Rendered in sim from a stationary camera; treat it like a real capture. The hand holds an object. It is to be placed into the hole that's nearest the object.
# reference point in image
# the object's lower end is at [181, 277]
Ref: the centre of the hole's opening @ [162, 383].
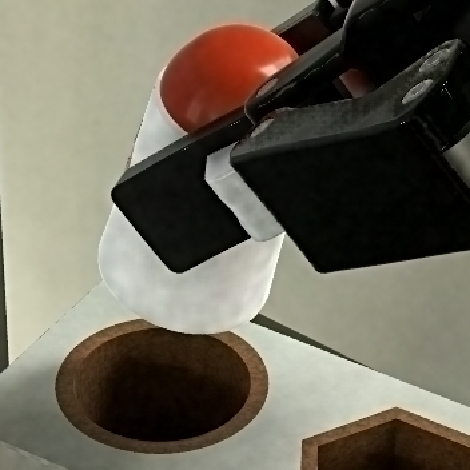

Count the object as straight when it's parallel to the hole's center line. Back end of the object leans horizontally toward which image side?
Right
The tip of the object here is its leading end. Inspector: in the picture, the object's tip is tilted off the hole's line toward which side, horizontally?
Left
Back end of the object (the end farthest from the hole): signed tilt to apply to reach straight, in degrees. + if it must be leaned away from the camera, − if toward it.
6°
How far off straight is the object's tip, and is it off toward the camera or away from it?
6°, away from the camera
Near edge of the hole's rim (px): [163, 441]
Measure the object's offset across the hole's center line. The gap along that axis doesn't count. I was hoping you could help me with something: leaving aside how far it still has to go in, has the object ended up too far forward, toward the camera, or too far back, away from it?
back
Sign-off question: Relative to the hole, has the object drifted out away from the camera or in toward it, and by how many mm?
Out away from the camera, 2.9 mm
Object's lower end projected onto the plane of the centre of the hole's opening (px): [184, 373]
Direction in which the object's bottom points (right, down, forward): [-0.26, 0.69, 0.67]
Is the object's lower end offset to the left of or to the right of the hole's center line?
Right
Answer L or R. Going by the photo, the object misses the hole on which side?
R
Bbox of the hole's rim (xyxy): [73, 327, 250, 441]
